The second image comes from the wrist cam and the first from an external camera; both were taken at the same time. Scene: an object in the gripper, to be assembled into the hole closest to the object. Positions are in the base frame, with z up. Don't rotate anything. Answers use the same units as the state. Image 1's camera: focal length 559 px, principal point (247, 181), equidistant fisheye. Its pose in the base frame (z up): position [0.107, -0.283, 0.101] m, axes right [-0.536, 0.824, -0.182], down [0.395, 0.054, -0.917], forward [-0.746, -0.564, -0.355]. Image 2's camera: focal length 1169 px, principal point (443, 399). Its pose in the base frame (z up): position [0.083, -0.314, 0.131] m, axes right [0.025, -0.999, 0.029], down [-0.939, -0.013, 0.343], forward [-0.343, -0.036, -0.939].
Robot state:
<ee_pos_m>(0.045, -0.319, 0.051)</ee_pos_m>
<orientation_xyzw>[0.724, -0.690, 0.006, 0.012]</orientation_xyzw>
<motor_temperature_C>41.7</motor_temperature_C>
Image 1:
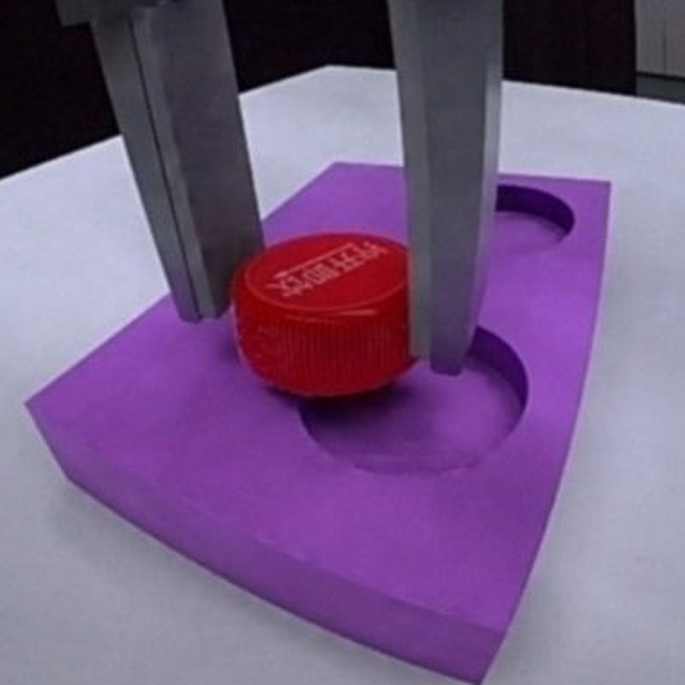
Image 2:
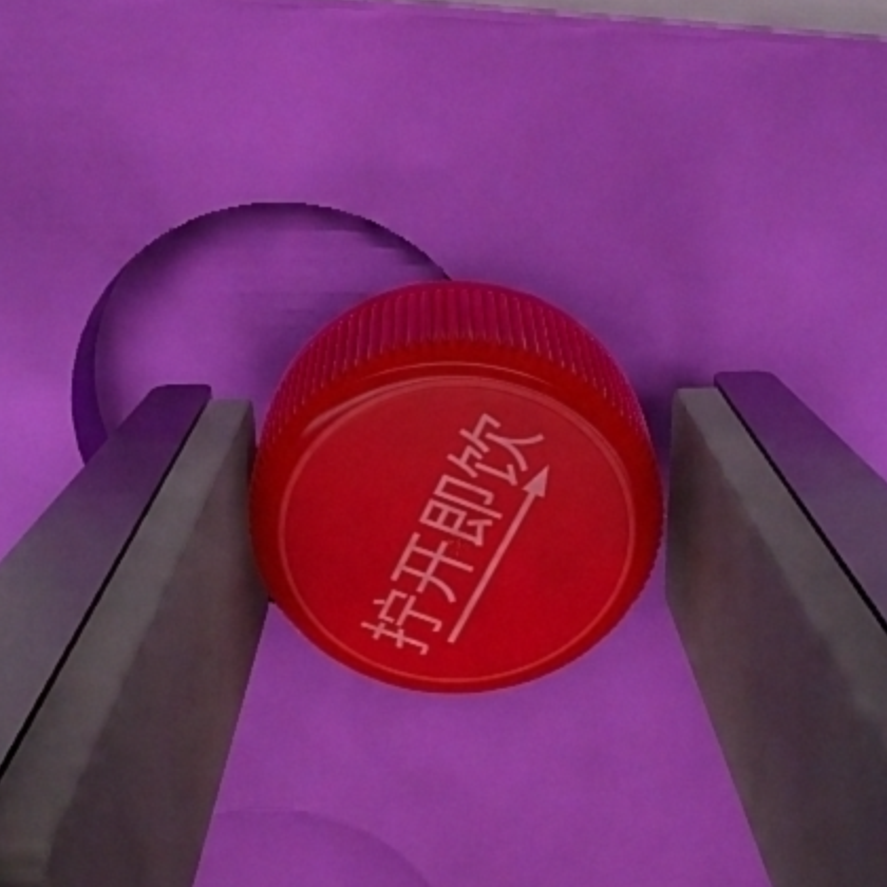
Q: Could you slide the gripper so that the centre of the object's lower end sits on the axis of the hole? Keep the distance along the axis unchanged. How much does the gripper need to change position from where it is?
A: (0.001, 0.013, 0.000)
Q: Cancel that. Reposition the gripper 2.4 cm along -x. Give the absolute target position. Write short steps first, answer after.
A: Now at (0.045, -0.319, 0.051)
Move by (-0.024, 0.000, 0.000)
x: 0.045 - 0.024 = 0.021
y: -0.319 + 0.000 = -0.319
z: 0.051 + 0.000 = 0.051
Answer: (0.021, -0.319, 0.051)
